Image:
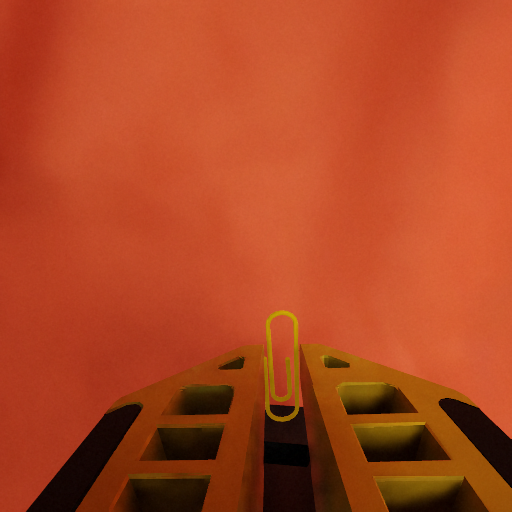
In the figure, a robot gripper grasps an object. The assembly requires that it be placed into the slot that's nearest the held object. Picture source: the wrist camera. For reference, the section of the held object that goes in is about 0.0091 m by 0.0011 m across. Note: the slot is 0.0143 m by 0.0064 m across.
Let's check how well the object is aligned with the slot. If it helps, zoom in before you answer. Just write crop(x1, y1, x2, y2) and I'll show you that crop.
crop(170, 280, 390, 500)
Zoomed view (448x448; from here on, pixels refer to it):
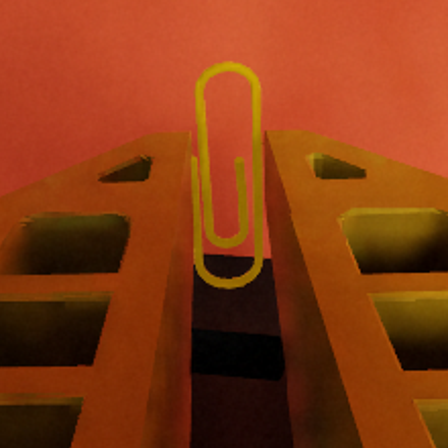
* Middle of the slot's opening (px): (233, 353)
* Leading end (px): (230, 286)
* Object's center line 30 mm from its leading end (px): (220, 98)
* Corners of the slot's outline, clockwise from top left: (185, 327), (286, 336), (285, 381), (179, 371)
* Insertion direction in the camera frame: [0.07, 0.84, 0.53]
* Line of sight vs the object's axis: 42 degrees
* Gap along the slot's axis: 12.3 mm
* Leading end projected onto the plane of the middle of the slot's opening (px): (233, 340)
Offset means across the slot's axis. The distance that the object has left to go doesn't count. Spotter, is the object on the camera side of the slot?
No
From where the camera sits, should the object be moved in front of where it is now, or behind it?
in front
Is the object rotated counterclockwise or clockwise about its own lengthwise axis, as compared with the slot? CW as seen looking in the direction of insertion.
Counterclockwise
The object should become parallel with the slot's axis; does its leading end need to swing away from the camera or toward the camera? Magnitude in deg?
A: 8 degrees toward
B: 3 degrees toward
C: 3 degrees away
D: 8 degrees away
D
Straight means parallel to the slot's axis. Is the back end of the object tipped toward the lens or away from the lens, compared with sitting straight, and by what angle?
Away from the lens, 8°
